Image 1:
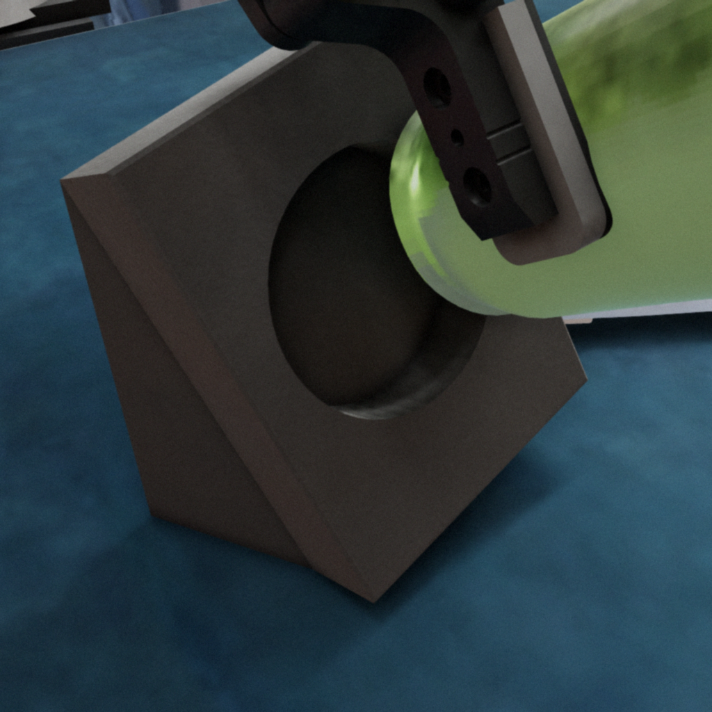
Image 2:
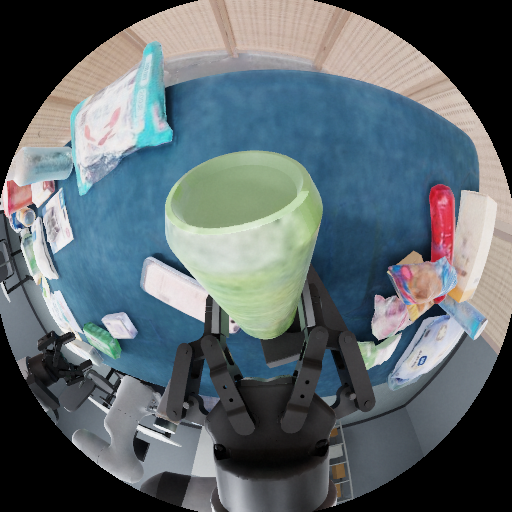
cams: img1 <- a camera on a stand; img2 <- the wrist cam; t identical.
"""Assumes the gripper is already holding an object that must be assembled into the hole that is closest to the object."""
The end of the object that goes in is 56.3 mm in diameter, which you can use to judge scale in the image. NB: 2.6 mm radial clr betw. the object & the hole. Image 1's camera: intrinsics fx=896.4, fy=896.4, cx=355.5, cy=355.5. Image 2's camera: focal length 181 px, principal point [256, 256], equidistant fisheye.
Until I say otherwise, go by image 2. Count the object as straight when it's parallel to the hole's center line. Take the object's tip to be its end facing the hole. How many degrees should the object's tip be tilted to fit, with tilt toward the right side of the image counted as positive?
3°
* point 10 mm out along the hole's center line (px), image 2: [292, 300]
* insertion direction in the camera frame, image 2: [0.20, 0.70, 0.69]
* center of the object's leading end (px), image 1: [489, 199]
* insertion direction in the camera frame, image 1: [-0.58, -0.11, 0.81]
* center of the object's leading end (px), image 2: [266, 313]
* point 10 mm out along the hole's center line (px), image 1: [418, 284]
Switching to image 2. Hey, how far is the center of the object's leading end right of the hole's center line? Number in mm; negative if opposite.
-28.3
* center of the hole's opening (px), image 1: [389, 282]
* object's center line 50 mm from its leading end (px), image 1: [657, 146]
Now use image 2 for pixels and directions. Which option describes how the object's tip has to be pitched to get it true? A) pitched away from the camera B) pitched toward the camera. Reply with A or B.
B
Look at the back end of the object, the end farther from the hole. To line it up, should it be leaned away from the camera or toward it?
Away
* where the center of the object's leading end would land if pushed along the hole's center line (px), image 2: [267, 316]
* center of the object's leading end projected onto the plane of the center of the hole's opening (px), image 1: [468, 199]
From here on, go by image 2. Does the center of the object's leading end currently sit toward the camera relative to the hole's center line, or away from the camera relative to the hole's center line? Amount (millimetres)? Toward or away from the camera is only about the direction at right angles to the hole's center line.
toward, 7.1 mm
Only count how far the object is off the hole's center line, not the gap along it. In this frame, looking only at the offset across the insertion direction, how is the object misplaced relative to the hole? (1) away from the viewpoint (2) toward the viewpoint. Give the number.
2
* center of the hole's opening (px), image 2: [292, 305]
